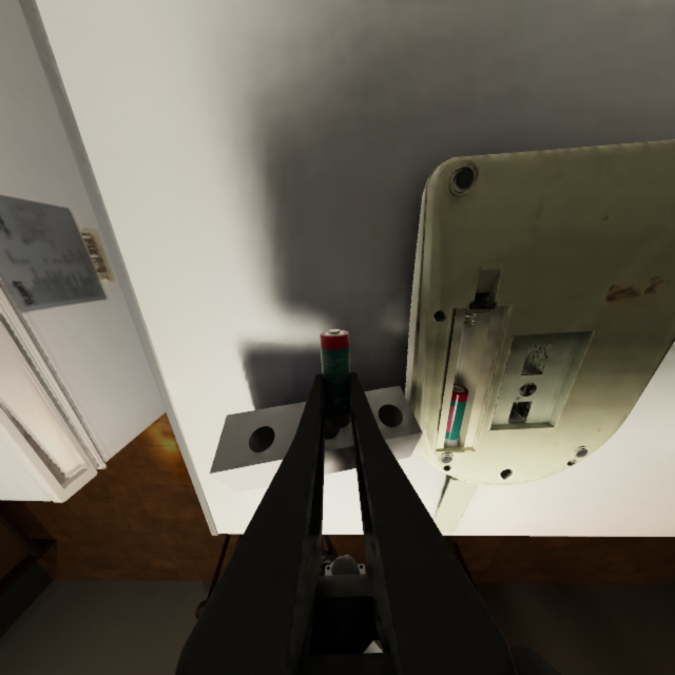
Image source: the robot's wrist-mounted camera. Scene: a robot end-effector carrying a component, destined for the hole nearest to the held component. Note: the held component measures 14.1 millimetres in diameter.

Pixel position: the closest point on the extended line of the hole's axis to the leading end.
[325, 409]
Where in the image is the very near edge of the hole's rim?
[329, 439]
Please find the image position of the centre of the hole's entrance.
[328, 426]
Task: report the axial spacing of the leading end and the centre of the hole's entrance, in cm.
2.1 cm
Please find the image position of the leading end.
[338, 419]
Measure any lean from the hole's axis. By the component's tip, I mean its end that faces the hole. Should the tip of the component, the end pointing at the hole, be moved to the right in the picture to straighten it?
Yes
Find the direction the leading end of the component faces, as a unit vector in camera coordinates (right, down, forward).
[0.04, 0.96, 0.28]
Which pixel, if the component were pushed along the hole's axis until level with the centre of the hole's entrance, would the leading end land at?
[340, 436]
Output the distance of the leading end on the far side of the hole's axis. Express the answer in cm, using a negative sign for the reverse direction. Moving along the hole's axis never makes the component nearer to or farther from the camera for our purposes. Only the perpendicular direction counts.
-0.7
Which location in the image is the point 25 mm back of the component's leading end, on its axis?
[336, 378]
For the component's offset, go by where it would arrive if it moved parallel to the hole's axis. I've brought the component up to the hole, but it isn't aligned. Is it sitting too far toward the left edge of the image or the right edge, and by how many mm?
The right edge, 7 mm
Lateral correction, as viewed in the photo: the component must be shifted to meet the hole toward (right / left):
Left
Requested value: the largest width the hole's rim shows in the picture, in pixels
25 px
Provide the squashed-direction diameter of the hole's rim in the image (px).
24 px
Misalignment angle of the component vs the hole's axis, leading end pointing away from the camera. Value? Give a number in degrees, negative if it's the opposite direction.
-24.1
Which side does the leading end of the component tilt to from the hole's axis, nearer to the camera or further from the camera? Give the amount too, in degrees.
nearer, 24.1°
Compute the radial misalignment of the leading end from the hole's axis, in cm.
1.0 cm
